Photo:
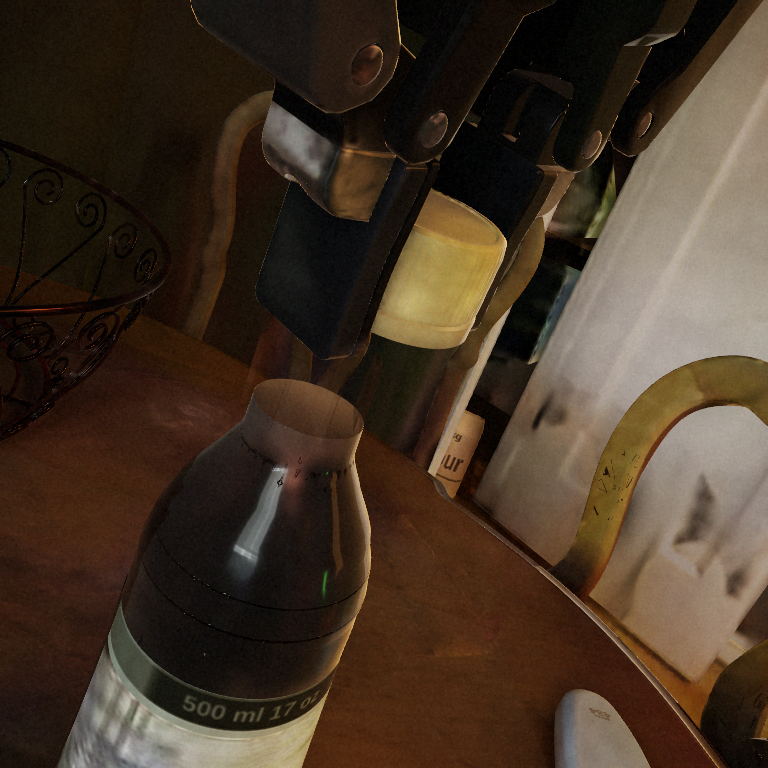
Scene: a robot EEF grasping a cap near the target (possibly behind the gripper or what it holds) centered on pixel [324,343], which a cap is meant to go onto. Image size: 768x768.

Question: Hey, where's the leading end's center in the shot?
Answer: (388, 301)

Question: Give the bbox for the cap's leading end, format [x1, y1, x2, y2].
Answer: [308, 260, 467, 349]

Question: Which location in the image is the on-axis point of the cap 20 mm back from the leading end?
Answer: (427, 207)

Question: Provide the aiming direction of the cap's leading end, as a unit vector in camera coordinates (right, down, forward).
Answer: [-0.35, 0.81, 0.46]

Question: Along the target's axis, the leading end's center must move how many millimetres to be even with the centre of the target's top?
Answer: 15.4 mm

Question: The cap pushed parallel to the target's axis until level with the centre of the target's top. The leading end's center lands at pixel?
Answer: (362, 370)

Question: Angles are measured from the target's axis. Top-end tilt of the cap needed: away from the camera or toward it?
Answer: The top end needs tilting 5° away from the camera.

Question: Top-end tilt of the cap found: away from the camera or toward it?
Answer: The top end is tilted 5° toward the camera.

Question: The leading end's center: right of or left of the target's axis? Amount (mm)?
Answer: Right, 9.4 mm

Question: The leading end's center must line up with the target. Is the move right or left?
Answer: Left

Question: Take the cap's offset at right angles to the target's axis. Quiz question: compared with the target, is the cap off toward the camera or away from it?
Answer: Toward it
